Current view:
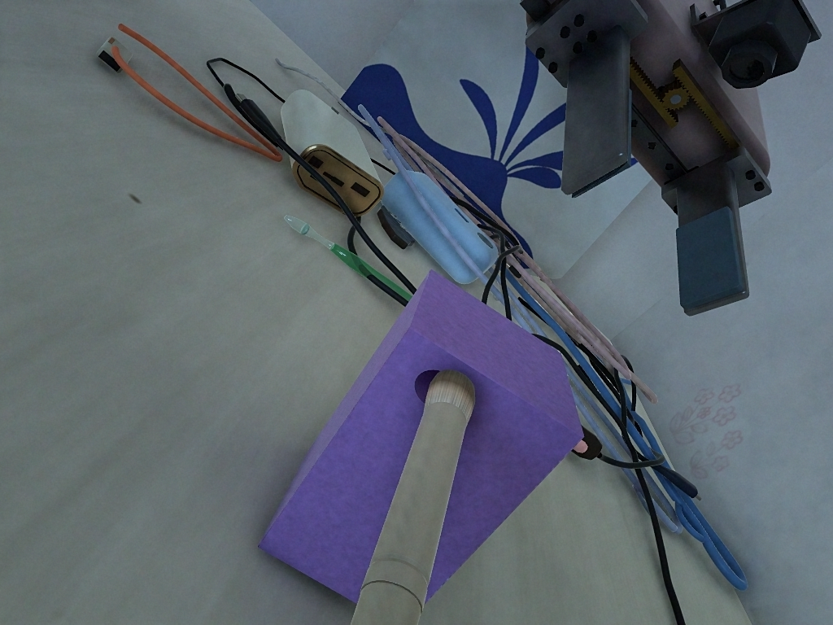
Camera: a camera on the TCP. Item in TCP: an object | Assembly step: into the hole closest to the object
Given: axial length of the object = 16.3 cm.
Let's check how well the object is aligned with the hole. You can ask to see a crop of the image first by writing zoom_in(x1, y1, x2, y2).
zoom_in(350, 270, 580, 500)
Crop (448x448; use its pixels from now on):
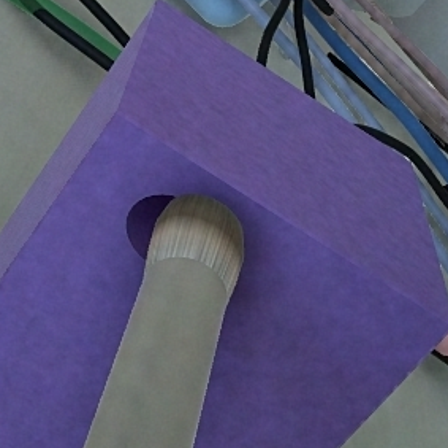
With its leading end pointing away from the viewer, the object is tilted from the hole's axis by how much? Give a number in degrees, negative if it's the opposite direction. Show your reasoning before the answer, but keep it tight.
If it were straight, the object would be seen about 29° from end-on
It's seen about 37° from end-on
Its back end leans 37 - 29 = 8° away from the viewer, so its leading end points toward the viewer
Final answer: -8
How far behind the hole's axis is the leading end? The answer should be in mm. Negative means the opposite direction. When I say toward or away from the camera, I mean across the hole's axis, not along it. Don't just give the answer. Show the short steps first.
Leading end at (206, 215), hole at (171, 234)
Gap along the axis ≈ 0.9 mm
Pushed straight in, it lands at (207, 211)
Its miss has a component of 28.3 px toward the viewer
Scale that way ≈ 7.9 px/mm
Offset = 28.3 / 7.9 = 3.6 mm
Final answer: -3.6
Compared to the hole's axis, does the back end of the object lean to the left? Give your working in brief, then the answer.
Leading end at (206, 215)
20 mm back along its center line: (170, 339)
If it were straight, that would be at (193, 320)
The difference has a component of 19.4 px to the left
At about 10.79 px/mm, that's 19.4 / 10.79 = 1.8 mm
Its back end leans asin(1.8 / 20) = 5° that way, so its leading end points to the right
Final answer: Yes
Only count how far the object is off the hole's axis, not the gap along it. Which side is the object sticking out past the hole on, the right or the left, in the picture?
right
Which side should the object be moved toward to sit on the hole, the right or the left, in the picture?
left
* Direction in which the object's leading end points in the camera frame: [0.23, -0.47, 0.85]
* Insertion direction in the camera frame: [0.13, -0.36, 0.92]
